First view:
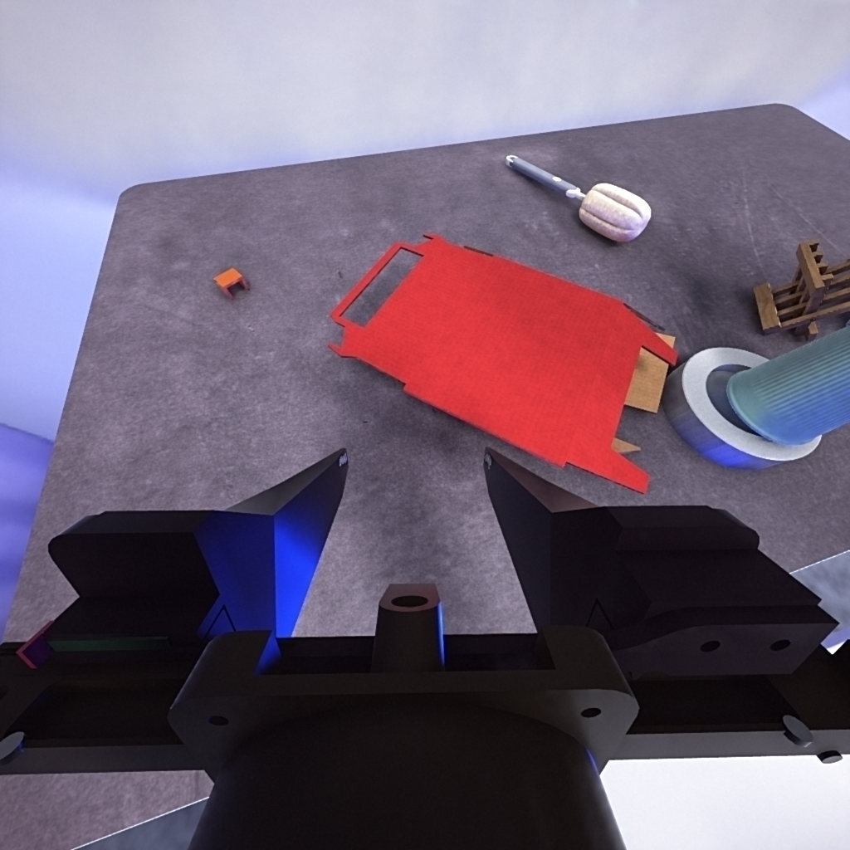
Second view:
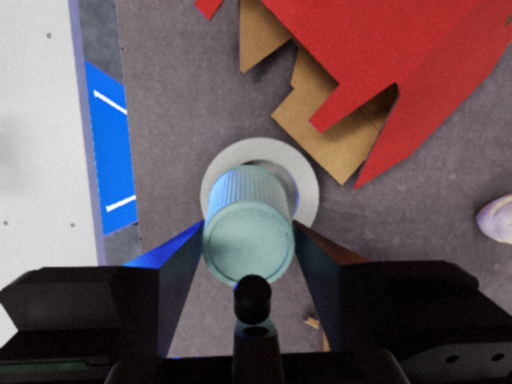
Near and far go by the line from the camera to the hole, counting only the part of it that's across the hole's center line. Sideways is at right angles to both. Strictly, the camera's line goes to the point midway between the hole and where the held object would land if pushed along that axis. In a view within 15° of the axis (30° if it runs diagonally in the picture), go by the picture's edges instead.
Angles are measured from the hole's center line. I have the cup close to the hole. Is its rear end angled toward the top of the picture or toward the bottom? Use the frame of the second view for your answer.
Bottom
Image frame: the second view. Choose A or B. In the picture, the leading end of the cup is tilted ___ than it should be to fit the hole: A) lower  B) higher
B
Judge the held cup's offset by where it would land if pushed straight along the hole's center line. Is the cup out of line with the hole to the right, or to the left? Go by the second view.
left
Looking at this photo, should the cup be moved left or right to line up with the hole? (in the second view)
It should be moved right.
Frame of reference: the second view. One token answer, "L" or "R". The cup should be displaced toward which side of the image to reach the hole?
R
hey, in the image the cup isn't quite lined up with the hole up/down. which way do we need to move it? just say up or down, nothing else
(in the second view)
up
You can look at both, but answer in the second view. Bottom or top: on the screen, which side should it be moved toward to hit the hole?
top
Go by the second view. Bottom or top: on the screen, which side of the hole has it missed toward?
bottom
